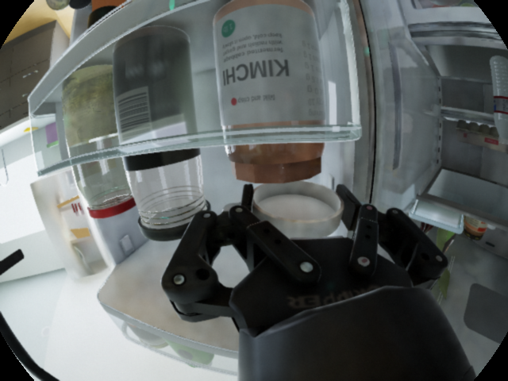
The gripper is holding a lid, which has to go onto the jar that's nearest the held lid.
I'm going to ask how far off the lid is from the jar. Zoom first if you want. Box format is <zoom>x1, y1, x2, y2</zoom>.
<zoom>170, 50, 430, 310</zoom>
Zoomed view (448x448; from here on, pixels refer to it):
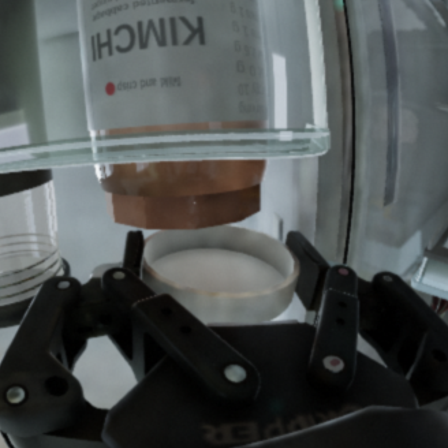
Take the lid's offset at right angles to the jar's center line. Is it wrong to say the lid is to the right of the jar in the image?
No
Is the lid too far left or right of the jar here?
right
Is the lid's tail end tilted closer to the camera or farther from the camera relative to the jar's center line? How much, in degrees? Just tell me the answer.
4° farther
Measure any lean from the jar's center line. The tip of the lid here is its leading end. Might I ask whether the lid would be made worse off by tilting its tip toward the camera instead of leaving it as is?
Yes
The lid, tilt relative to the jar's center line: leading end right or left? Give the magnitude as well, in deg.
5° right
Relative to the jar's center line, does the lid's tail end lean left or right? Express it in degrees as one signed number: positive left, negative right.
5
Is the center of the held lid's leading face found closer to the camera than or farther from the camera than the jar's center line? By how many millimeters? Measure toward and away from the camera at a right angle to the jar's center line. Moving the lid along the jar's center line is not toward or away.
Hard to tell from this view: somewhere between 9.0 mm closer and 1.0 mm farther. I'd look again from closer, or from another side.
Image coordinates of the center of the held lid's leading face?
(219, 251)
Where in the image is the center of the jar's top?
(183, 206)
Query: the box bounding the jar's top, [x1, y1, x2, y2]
[108, 190, 260, 229]
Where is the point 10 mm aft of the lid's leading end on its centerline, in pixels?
(217, 271)
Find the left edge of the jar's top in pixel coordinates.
(109, 209)
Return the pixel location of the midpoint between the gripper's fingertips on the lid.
(213, 243)
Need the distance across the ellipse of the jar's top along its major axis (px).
152
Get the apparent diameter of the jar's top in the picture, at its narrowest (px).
39
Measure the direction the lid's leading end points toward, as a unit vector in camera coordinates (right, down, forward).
[0.00, -0.91, -0.41]
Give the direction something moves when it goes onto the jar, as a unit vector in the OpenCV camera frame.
[-0.09, -0.94, -0.34]
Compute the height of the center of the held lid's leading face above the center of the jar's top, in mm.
21.5
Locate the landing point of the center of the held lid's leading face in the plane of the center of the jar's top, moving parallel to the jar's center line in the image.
(218, 205)
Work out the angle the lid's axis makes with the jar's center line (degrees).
7
